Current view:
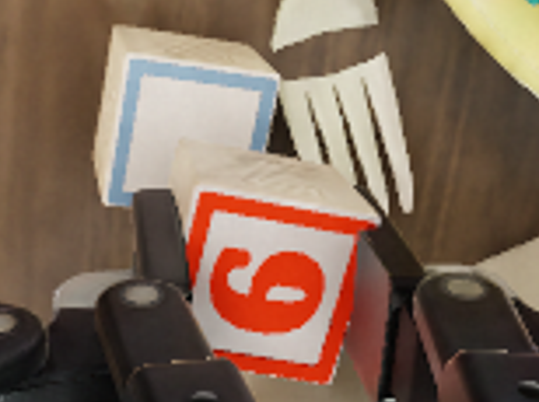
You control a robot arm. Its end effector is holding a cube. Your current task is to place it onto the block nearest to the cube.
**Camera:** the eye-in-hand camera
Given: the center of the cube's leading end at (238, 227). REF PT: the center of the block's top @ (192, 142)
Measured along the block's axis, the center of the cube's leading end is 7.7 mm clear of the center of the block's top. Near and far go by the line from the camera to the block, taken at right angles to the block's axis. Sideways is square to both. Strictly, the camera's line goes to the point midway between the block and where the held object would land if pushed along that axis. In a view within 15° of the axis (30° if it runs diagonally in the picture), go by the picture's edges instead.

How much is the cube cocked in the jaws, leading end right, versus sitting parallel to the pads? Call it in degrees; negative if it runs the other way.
-0.2
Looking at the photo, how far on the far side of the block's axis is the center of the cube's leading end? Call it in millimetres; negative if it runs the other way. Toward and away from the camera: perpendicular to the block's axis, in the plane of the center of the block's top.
16.3
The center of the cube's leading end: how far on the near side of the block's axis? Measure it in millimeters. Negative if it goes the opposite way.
-16.3
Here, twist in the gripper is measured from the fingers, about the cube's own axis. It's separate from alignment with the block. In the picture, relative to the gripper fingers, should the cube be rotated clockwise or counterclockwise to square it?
It should be rotated counterclockwise.
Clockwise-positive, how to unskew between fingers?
-11.8°
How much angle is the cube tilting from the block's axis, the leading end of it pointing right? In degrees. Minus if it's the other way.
1.9
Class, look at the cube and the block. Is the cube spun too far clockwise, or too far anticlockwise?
clockwise
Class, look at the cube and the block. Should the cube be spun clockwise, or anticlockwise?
anticlockwise
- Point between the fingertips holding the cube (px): (246, 232)
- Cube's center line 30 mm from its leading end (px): (268, 291)
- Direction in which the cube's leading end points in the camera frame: [-0.06, -0.30, 0.95]
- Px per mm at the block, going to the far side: 5.0
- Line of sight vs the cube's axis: 21.6°
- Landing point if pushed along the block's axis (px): (230, 212)
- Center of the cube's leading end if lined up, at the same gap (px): (199, 155)
